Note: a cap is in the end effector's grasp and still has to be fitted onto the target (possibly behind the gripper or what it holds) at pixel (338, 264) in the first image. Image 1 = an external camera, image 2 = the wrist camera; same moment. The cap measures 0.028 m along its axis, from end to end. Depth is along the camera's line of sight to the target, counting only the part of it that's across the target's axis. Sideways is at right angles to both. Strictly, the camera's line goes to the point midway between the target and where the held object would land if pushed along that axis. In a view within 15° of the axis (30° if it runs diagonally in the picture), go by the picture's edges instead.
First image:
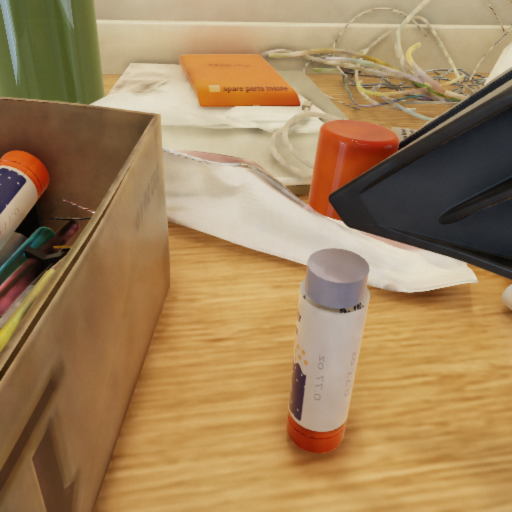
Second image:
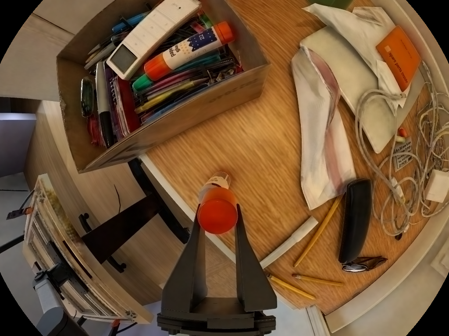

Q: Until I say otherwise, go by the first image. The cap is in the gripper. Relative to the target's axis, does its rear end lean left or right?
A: right
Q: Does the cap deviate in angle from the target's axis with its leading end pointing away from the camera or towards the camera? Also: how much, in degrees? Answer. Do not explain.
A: towards, 5°
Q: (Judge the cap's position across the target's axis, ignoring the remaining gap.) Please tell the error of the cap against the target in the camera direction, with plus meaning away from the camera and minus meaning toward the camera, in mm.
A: +10.9 mm
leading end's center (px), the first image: (346, 206)
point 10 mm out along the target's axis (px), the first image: (342, 240)
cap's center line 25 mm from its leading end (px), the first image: (359, 137)
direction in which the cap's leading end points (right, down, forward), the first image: [-0.10, 0.87, 0.48]
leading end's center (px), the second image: (219, 203)
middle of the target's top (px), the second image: (210, 199)
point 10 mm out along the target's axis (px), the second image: (208, 203)
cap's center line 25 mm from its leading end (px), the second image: (218, 216)
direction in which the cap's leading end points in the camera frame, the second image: [-0.01, -0.17, 0.99]
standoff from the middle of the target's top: 17.6 mm
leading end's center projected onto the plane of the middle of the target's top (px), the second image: (221, 196)
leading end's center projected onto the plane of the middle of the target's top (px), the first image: (339, 248)
